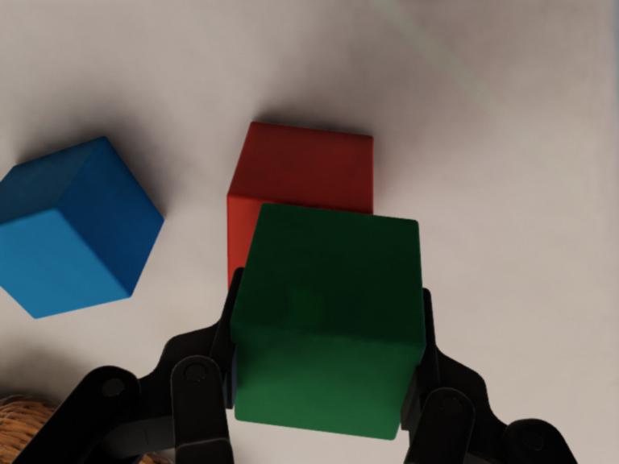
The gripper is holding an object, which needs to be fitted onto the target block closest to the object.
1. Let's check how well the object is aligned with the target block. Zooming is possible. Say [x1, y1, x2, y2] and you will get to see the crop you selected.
[250, 104, 610, 464]
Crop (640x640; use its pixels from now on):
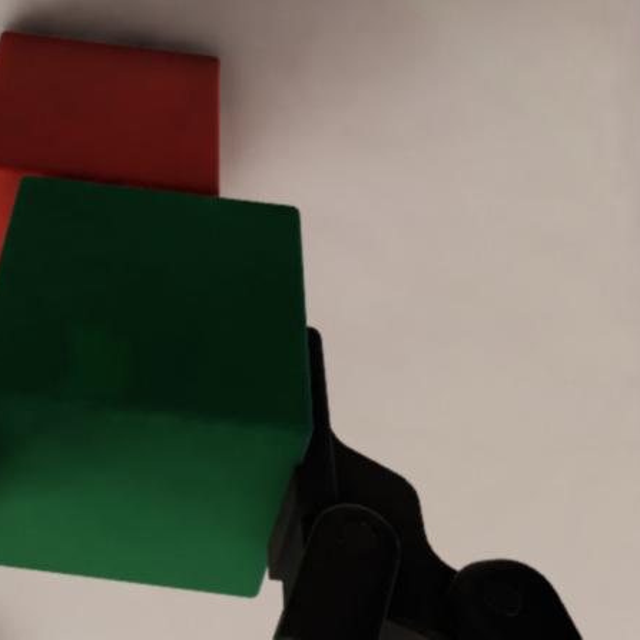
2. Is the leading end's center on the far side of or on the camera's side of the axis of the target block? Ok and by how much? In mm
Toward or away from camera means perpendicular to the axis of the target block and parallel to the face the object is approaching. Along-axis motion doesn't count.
Camera's side, 5.6 mm
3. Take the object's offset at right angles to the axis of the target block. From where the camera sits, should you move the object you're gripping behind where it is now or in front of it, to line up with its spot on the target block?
Behind
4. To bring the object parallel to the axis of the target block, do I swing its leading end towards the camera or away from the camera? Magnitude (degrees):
Away, 0.8°
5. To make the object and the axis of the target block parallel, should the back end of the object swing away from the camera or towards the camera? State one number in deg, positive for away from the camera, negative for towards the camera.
-0.8
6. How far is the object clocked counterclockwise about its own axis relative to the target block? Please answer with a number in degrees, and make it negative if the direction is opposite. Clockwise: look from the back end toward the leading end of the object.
1.3
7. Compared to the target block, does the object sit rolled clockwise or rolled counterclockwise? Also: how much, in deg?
Counterclockwise, 1.3°
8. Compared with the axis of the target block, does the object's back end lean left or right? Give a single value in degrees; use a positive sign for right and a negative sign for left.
-0.8
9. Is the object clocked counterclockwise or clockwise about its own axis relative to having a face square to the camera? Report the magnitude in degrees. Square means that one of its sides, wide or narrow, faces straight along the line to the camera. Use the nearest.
Clockwise, 1.0°
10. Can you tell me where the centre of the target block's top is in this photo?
x=79, y=273
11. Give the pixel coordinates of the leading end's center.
x=147, y=283
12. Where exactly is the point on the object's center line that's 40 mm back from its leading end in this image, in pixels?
x=130, y=454
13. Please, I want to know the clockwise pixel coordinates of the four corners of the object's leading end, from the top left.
x=20, y=170, x=301, y=203, x=256, y=379, x=19, y=350
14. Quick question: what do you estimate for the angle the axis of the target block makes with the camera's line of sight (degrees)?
44.0°
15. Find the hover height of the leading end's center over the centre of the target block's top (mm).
6.3 mm
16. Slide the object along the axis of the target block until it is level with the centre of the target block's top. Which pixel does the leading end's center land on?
x=149, y=261
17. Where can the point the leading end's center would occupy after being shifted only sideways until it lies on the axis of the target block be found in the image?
x=76, y=295
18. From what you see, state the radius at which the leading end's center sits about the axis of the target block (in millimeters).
14.8 mm
